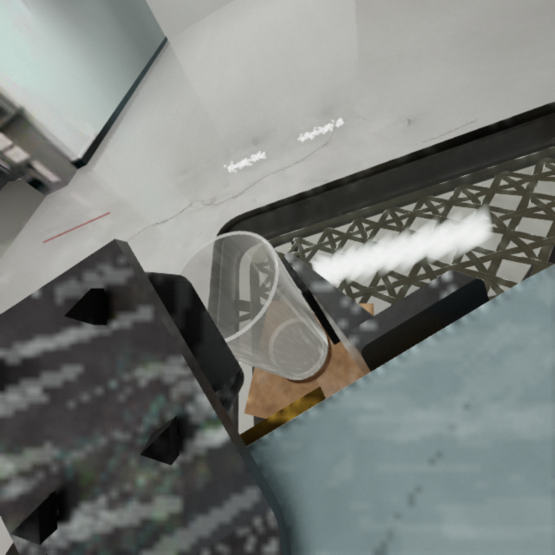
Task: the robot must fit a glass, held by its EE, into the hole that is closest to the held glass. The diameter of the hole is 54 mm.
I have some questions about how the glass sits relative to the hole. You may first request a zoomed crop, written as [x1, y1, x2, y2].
[220, 230, 390, 400]
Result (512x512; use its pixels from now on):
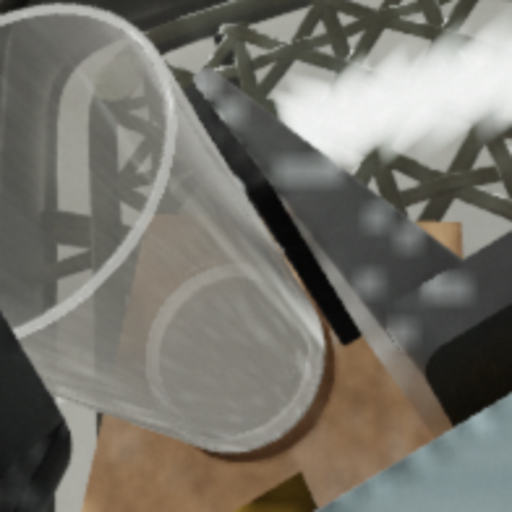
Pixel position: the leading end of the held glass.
(233, 354)
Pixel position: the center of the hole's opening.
(241, 362)
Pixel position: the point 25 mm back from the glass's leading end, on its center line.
(205, 330)
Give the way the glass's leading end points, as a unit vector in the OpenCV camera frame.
[0.36, 0.47, 0.80]
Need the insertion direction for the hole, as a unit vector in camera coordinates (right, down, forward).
[0.34, 0.51, 0.79]
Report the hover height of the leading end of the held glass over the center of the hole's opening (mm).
8.8
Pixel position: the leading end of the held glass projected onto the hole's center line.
(233, 354)
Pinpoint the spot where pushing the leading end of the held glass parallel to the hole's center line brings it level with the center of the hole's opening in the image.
(241, 362)
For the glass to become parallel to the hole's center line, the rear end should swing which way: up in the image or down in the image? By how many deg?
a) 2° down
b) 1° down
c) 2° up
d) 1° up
c
